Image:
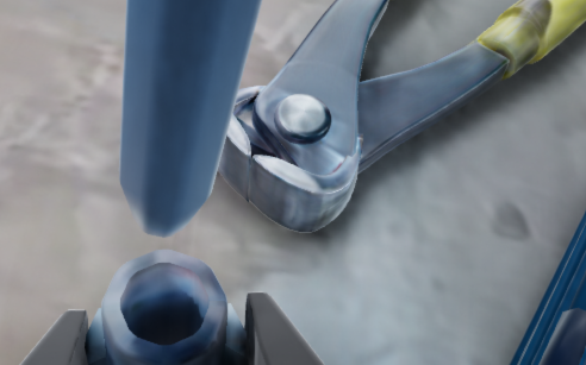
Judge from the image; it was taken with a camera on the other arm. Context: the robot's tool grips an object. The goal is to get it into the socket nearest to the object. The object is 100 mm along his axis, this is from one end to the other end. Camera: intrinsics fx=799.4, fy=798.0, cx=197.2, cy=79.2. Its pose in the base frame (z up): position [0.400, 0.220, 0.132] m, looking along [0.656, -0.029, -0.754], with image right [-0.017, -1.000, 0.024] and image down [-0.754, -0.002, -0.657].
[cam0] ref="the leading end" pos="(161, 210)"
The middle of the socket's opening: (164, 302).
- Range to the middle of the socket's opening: 9.9 cm
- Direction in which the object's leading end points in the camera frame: [-0.10, 0.58, 0.81]
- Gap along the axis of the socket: 9 mm
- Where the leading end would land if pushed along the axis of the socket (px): (162, 250)
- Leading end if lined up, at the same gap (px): (164, 264)

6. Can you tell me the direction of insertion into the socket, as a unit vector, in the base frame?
[0.00, 0.00, -1.00]

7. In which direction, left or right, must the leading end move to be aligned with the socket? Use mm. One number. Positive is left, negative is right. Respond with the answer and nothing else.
0

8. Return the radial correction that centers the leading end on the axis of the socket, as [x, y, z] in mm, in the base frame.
[-7.0, -0.4, 0.0]

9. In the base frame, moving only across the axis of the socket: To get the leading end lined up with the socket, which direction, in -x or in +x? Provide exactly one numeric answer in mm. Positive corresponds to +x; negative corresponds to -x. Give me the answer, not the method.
-7

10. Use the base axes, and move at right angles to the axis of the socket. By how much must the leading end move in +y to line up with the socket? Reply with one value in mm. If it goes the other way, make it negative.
0

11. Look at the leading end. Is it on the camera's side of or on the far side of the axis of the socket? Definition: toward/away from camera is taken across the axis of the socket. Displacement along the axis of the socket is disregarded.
Far side

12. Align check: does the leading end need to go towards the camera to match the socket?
Yes

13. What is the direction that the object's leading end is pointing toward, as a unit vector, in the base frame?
[0.09, 0.08, -0.99]

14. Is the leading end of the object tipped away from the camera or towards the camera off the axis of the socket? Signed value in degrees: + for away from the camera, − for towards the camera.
5

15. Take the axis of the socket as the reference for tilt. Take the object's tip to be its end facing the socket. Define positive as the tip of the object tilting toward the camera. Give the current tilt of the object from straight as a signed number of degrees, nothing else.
-5
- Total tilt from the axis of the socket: 7°
